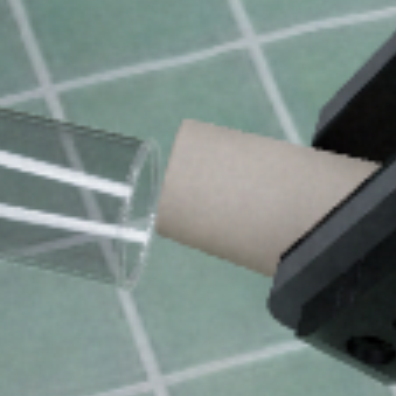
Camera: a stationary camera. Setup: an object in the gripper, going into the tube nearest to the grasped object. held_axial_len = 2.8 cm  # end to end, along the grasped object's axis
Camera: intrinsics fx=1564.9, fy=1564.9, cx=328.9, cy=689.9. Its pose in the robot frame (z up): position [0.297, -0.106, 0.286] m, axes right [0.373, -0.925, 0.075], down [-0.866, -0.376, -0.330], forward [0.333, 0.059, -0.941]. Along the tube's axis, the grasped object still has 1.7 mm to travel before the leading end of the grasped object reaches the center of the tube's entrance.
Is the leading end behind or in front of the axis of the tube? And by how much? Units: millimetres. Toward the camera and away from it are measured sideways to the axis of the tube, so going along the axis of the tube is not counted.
Can't tell exactly from this view: probably between 1.0 mm behind and 11.0 mm behind. I'd look again from closer, or from another side.

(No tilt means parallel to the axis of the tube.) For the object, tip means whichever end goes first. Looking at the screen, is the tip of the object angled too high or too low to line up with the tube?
Too high

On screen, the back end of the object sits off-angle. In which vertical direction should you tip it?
Up

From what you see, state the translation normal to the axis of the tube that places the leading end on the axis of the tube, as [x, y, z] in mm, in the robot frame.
[-6.5, -1.1, -0.7]

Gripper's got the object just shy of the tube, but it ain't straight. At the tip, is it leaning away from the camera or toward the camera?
Toward

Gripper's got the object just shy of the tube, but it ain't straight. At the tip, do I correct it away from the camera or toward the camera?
Away

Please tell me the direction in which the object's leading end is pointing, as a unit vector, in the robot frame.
[-0.16, 0.98, 0.11]
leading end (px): x=168, y=176
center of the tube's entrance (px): x=143, y=217
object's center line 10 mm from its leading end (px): x=241, y=198
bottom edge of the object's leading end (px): x=154, y=234
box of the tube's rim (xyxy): [126, 150, 160, 282]
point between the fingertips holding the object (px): x=377, y=228
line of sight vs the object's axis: 85.7°
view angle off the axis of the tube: 79.1°
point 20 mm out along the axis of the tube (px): x=291, y=250
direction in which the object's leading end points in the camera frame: [-0.96, -0.26, -0.11]
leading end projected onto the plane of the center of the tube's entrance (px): x=156, y=173
